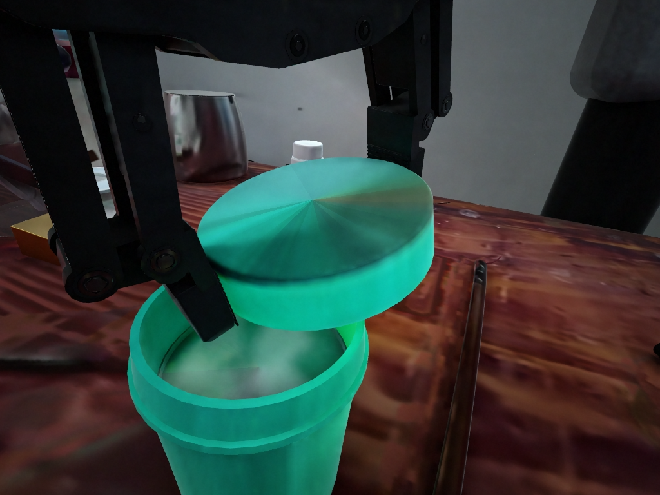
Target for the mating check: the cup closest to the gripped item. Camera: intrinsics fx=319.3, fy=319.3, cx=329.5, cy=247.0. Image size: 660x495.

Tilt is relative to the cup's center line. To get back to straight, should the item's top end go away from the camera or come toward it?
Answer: Away
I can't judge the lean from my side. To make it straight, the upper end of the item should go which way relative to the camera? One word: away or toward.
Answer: away
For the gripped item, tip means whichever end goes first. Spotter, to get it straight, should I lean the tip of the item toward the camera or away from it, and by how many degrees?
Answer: Toward the camera, 6°
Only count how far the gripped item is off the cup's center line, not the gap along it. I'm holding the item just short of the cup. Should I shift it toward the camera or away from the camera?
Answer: I should shift it toward the camera.
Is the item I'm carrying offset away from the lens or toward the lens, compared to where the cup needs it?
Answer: It's offset away from the lens.
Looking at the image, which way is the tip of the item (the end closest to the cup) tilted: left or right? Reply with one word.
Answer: right
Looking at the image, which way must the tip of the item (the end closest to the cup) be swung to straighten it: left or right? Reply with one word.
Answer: left
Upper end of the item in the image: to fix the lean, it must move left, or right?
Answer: right
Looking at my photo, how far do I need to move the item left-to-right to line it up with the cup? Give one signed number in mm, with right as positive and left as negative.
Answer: -18.7 mm
